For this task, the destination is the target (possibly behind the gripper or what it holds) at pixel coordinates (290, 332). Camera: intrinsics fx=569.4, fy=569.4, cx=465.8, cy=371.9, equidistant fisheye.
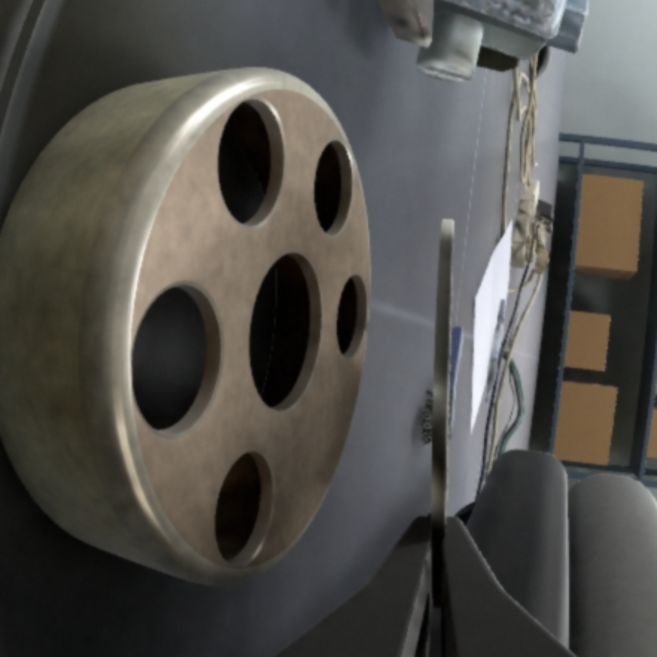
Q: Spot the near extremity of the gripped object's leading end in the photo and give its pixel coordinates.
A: (432, 422)
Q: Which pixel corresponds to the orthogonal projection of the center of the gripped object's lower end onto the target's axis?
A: (416, 345)
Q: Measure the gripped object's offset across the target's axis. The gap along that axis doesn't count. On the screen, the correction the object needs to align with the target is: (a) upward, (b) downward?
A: (a) upward
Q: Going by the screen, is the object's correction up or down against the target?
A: The correction is up on the screen.
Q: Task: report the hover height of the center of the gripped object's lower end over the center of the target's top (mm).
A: 26.3 mm
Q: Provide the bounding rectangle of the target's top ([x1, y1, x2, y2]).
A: [118, 73, 373, 583]
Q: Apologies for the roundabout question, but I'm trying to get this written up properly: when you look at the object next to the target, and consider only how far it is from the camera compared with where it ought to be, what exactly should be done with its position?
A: Move it closer to the camera
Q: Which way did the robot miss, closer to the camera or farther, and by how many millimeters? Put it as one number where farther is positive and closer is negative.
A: +30.2 mm
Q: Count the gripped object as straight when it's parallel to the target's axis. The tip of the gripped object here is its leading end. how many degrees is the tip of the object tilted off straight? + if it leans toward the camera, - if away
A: +10°
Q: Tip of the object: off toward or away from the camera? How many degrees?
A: Toward, 10°
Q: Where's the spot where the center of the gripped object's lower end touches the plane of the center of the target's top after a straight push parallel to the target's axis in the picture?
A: (336, 399)
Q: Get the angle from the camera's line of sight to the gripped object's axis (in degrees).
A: 89 degrees
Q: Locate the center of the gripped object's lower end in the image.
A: (438, 413)
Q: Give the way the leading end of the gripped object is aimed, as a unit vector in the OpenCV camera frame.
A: [-1.00, -0.02, -0.03]
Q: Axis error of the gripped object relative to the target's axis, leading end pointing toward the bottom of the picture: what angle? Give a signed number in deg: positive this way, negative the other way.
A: 6
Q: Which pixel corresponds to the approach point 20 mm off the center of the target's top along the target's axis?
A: (384, 342)
